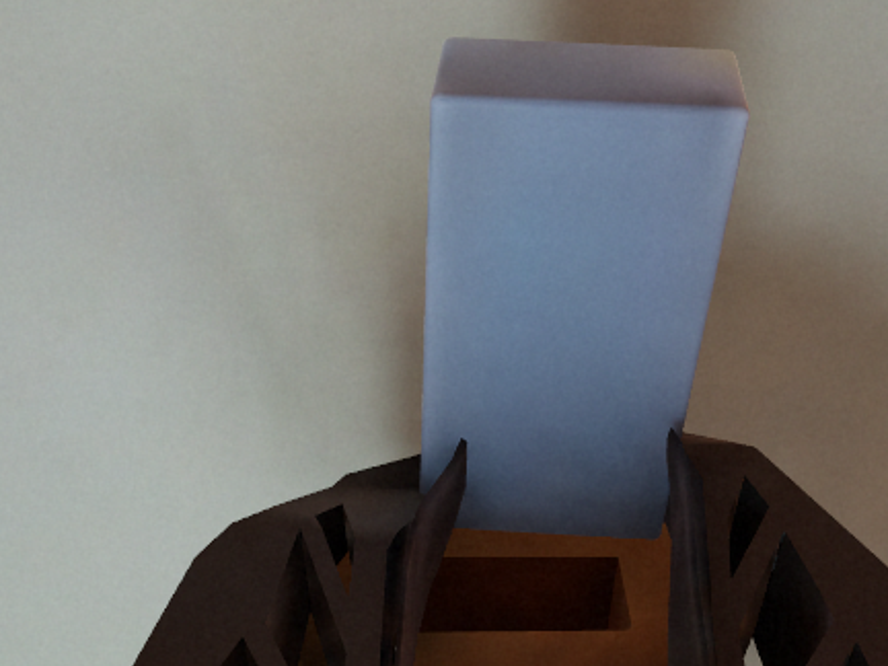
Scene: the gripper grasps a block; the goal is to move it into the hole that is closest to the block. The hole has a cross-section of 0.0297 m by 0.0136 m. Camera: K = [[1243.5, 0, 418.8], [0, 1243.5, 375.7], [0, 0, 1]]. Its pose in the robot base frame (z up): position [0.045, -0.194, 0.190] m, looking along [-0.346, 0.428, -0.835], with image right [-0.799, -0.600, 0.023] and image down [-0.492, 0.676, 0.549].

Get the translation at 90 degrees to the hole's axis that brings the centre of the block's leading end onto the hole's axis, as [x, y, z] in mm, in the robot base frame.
[2.5, 1.8, 2.4]

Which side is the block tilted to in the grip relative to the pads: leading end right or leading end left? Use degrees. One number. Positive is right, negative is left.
-1

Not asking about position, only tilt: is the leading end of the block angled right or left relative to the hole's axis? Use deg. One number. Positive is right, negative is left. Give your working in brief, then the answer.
Leading end at (540, 504)
50 mm back along its center line: (581, 138)
If it were straight, that would be at (578, 115)
The difference has a component of 4.2 px right
At about 10.22 px/mm, that's 4.2 / 10.22 = 0.4 mm
Its tail end leans asin(0.4 / 50) = 0° that way
=> 0

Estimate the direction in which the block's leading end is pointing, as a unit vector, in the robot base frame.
[-0.58, 0.80, -0.11]

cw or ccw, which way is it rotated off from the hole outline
cw

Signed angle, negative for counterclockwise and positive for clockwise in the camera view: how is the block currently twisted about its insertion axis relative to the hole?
6°

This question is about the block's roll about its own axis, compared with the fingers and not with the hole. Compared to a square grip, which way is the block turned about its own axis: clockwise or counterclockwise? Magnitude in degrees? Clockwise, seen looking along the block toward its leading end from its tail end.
0°

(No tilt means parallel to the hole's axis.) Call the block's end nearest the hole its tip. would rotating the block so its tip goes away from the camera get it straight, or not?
no

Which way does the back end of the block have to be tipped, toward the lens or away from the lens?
Away from the lens

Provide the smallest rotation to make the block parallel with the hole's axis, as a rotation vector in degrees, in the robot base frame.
[5, 4, 0]

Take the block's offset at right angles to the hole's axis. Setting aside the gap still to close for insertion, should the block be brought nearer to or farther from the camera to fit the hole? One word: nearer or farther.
nearer

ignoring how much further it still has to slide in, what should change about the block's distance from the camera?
make it closer

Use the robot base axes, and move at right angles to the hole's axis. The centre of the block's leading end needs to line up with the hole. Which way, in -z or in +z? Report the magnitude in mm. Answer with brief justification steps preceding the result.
Move right ≈ -2.7 mm, along [-0.80, -0.57, 0.15]
Move away from the camera ≈ -2.9 mm, along [-0.13, -0.09, -0.99]
z: -2.7 × 0.15 + -2.9 × -0.99 = 2.5 mm
=> +z, 2.5 mm

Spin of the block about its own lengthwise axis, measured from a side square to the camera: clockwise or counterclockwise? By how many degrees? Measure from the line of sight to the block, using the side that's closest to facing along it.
Counterclockwise, 4°

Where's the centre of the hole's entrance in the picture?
(509, 593)

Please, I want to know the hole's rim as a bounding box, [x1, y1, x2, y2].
[392, 557, 636, 632]

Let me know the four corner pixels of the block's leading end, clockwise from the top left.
(426, 461), (655, 477), (662, 549), (418, 532)

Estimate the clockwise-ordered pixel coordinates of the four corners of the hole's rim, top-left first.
(392, 557), (618, 557), (636, 631), (393, 632)

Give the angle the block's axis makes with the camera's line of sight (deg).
45°

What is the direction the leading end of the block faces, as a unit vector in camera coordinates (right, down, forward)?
[-0.02, 0.77, 0.64]

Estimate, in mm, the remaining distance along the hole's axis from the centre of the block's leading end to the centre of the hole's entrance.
12.5 mm

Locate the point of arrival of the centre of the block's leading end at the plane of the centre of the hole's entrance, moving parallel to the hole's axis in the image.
(532, 580)
